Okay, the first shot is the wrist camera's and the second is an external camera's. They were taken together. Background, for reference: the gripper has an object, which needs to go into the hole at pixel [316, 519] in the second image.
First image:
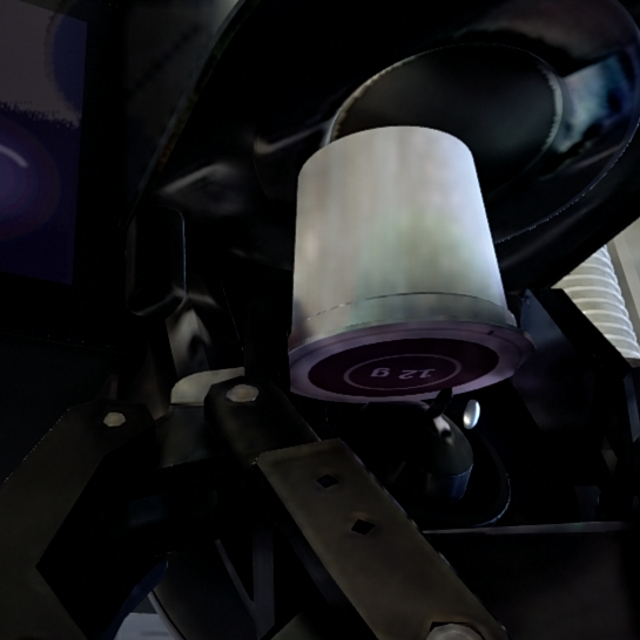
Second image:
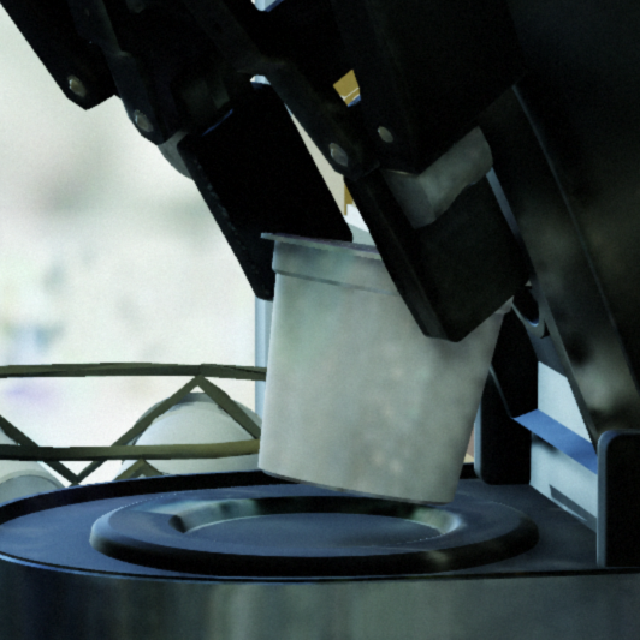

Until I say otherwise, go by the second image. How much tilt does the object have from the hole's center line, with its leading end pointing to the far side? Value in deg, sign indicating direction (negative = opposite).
-6
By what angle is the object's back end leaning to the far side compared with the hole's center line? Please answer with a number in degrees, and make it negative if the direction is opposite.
6
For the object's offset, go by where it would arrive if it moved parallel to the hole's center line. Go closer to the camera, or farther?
Farther.
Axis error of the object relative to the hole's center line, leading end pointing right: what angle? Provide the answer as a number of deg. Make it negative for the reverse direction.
-10
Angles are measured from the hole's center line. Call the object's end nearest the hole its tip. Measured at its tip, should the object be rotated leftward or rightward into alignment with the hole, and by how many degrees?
Rightward, 10°
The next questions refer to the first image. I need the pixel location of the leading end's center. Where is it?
(384, 173)
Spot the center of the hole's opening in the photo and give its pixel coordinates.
(445, 147)
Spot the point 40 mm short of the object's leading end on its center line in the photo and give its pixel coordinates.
(400, 349)
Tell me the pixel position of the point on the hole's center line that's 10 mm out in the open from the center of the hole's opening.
(453, 181)
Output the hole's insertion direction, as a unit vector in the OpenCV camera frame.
[-0.06, -0.87, 0.49]
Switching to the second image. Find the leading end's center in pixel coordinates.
(354, 487)
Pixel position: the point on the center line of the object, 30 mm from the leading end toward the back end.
(383, 329)
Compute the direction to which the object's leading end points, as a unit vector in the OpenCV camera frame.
[-0.18, 0.98, 0.01]
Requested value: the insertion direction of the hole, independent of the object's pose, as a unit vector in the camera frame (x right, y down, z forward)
[-0.01, 0.99, 0.11]
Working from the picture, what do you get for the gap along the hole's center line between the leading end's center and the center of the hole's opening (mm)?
8.3 mm
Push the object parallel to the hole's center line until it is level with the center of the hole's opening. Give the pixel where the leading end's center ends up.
(354, 531)
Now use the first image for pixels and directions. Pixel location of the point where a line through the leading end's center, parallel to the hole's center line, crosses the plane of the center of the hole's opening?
(378, 144)
